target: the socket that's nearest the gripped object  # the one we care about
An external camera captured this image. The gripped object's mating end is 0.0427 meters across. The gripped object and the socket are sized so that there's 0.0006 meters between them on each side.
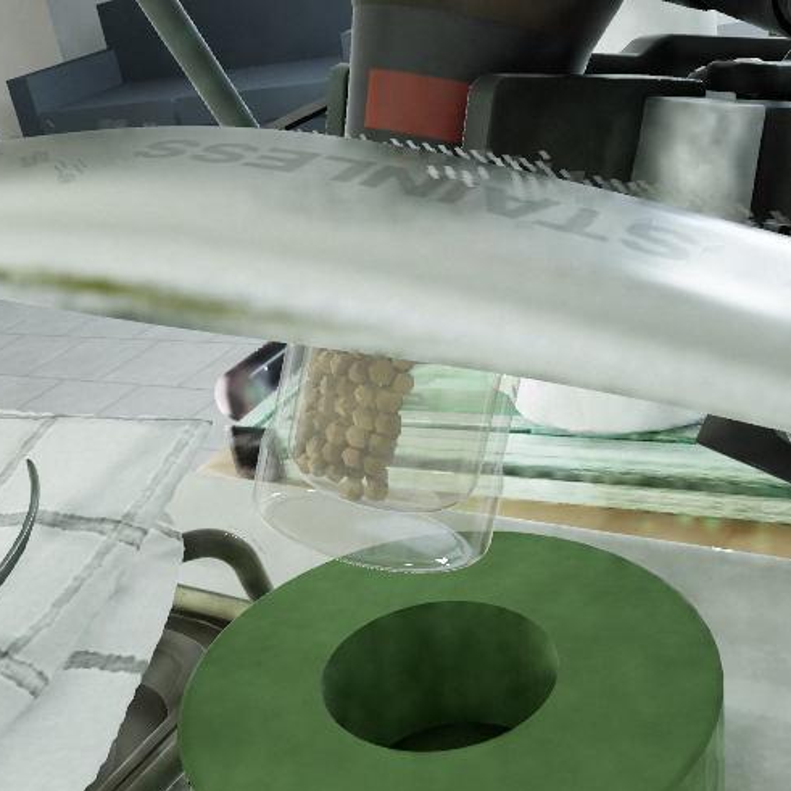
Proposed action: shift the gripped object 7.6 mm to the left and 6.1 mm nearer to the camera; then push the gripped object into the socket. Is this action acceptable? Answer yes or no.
No. That move goes the wrong way. Swing the gripped object's top 22° to the left and 11° nearer to the camera, pivoting on its leading end. Shift the gripped object 7.6 mm to the right and 6.1 mm nearer to the camera. Then guide it straight in.
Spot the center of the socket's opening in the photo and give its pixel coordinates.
(437, 669)
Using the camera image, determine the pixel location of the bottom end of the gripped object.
(367, 529)
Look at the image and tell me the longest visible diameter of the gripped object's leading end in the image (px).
236 px
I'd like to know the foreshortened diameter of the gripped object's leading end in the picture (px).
75 px
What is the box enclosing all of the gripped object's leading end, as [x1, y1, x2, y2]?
[252, 489, 483, 577]
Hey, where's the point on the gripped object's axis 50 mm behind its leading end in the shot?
(428, 244)
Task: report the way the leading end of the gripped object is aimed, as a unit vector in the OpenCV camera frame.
[-0.18, 0.93, 0.31]
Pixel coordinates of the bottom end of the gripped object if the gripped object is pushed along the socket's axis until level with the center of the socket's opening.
(393, 657)
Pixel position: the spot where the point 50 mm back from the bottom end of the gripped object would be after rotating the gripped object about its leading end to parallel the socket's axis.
(313, 255)
